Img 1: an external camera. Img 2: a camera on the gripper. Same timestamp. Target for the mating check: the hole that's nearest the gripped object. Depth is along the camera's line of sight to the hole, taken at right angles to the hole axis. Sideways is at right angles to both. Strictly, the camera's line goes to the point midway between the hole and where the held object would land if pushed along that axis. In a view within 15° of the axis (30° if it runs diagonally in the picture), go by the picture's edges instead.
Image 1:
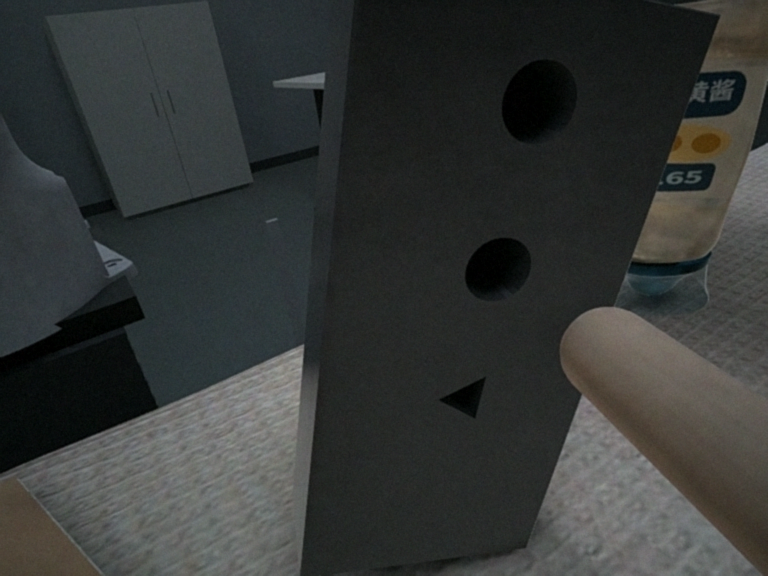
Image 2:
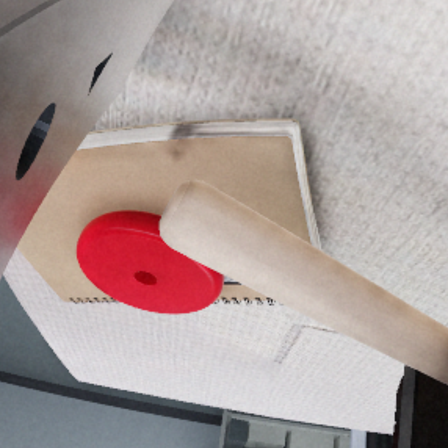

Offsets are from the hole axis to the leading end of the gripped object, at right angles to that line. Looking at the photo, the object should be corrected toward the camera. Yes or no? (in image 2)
No

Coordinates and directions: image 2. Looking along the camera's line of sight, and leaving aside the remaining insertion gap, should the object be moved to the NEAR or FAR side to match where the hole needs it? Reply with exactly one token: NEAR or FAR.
FAR

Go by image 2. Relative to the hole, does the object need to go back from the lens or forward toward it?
Back from the lens, 2.0 mm.

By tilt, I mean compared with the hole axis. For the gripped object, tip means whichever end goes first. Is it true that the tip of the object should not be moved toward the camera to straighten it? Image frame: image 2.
No

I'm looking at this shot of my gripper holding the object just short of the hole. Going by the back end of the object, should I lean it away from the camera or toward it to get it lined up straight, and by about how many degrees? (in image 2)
Away from the camera, 2.0°

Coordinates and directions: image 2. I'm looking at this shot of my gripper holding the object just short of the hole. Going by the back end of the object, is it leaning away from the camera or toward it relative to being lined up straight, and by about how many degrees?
Toward the camera, 2.0°

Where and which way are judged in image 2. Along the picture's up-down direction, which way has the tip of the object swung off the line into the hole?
Upward
